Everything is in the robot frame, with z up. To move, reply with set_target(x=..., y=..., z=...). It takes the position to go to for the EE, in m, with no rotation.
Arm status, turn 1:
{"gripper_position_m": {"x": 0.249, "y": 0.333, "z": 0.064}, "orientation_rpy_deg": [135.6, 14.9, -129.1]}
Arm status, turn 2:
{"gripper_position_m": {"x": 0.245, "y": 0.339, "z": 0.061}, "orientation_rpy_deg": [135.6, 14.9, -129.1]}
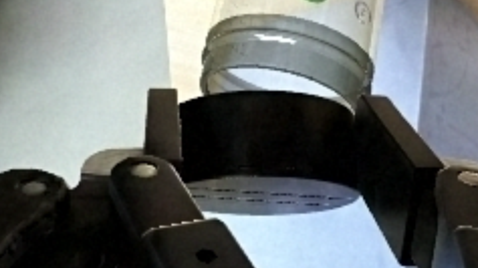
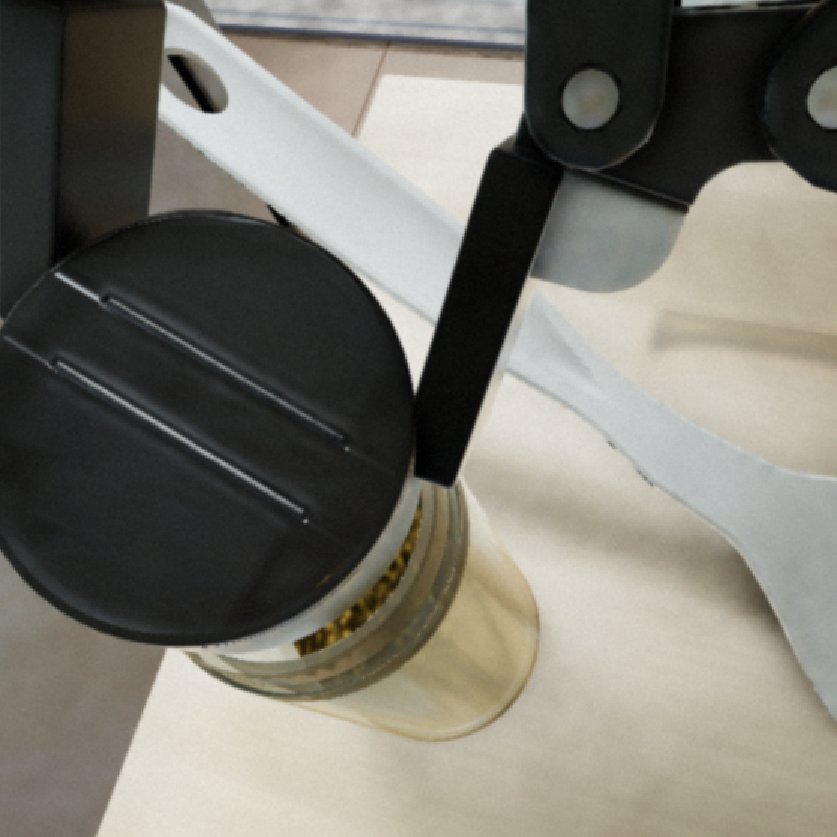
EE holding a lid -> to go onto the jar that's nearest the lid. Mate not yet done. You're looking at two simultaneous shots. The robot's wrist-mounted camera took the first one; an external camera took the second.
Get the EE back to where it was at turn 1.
set_target(x=0.249, y=0.333, z=0.064)
